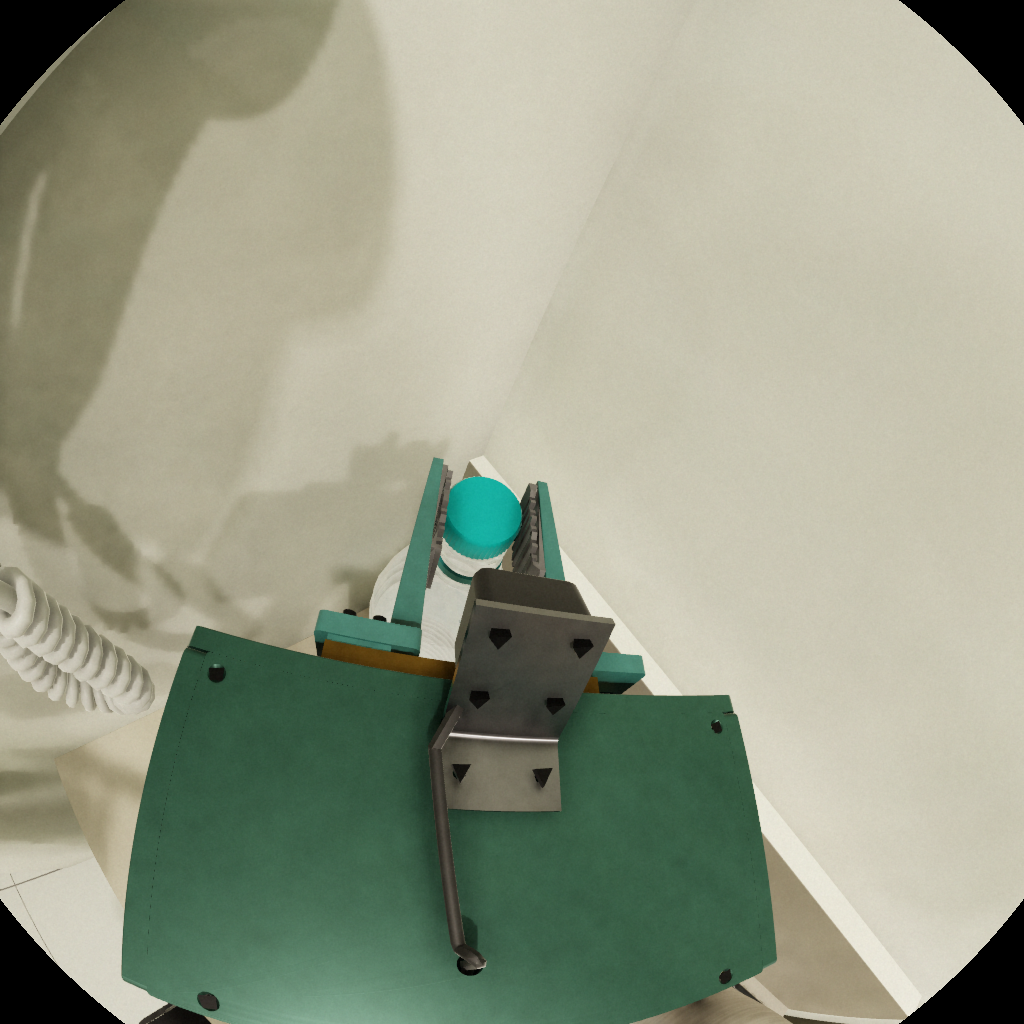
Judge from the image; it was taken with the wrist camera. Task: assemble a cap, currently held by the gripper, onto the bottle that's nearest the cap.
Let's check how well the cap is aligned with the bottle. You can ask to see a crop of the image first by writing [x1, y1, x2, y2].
[410, 460, 540, 590]
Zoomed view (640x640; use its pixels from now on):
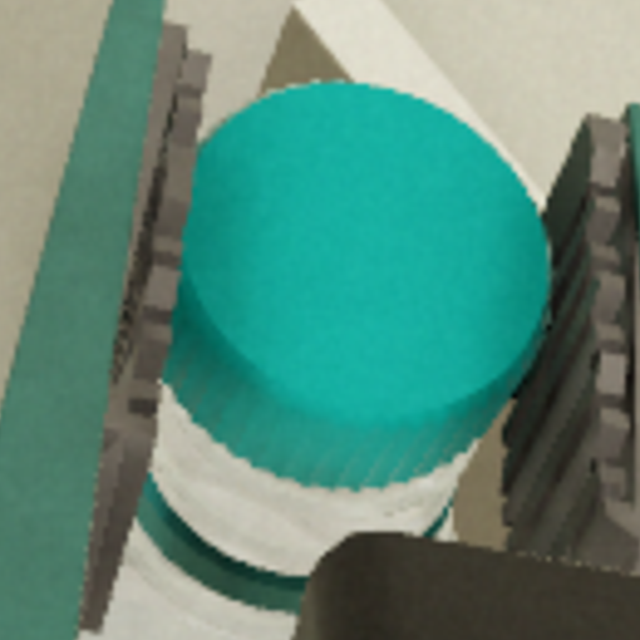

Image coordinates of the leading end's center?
[332, 311]

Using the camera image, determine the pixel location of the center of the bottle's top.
[327, 366]

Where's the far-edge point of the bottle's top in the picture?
[383, 248]

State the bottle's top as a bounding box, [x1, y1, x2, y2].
[162, 230, 488, 513]

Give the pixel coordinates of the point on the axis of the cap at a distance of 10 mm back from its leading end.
[361, 253]

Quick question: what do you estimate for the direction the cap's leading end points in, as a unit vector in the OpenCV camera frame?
[-0.29, 0.48, 0.83]

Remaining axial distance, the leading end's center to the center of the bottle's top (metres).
0.004 m

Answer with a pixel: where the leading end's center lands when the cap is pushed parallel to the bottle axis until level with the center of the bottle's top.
[321, 335]

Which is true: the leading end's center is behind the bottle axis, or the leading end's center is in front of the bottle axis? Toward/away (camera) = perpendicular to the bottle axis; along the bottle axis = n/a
behind

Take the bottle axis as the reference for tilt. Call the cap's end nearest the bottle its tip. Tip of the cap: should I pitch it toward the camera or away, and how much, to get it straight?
Toward, 8°

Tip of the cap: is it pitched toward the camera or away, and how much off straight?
Away, 8°
